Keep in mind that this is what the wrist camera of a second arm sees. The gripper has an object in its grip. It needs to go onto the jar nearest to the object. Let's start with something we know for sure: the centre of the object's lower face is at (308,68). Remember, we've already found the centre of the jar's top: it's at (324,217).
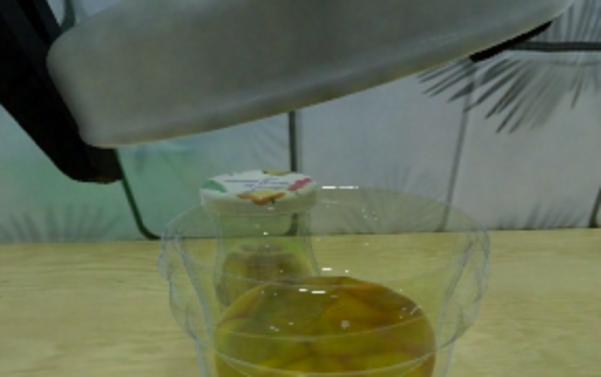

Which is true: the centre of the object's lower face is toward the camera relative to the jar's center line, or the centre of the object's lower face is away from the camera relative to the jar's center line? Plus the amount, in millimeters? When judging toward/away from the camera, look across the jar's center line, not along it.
Toward, 2 mm
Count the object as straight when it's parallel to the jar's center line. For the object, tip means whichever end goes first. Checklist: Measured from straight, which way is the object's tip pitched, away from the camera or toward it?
The tip is pitched 5° away from the camera.
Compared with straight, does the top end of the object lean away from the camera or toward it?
toward
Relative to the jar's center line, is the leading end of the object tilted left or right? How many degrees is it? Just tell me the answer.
Right, 13°
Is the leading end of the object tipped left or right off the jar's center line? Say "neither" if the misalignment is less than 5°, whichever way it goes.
Right
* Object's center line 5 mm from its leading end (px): (298,20)
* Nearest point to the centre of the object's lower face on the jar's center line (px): (326,68)
